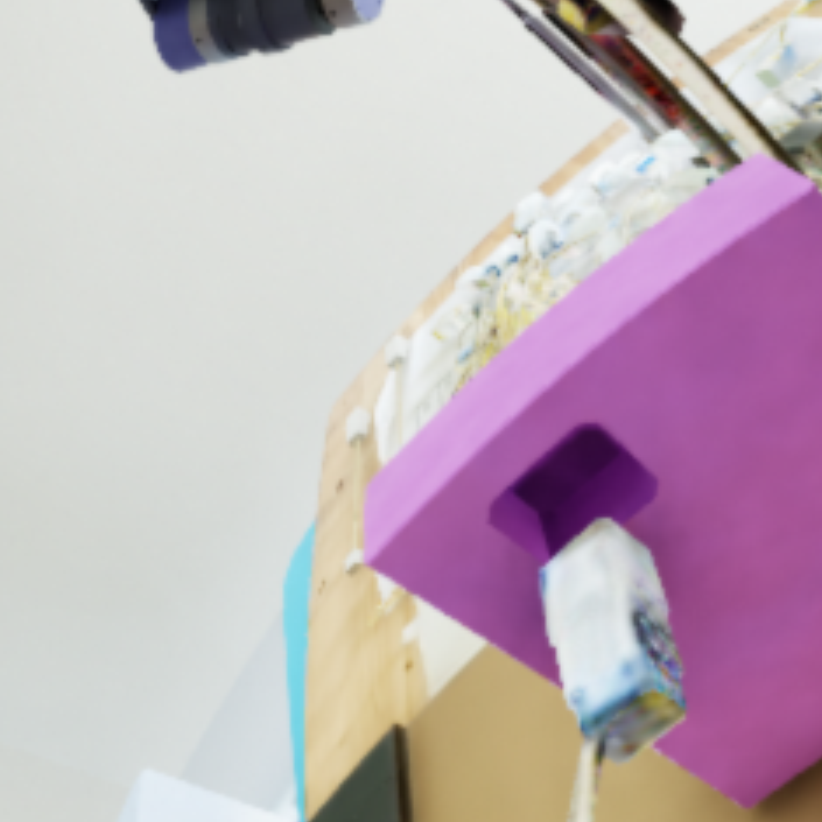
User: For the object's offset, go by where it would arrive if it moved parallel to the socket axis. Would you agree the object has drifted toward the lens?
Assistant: No

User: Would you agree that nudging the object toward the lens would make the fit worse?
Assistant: No

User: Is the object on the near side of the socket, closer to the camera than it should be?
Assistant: No
